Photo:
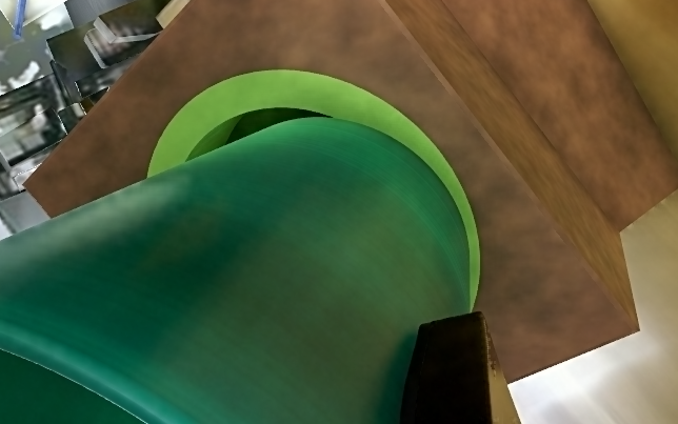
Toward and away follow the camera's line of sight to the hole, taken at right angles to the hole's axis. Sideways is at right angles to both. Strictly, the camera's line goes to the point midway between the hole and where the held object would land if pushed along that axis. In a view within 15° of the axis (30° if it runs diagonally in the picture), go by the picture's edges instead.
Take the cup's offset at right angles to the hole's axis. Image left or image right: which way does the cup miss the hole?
Image right

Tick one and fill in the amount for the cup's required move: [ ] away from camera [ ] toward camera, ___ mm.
Away from camera, 12.1 mm

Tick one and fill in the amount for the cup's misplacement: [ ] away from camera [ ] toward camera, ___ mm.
Toward camera, 12.1 mm

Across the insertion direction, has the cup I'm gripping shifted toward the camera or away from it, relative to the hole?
It has shifted toward the camera.
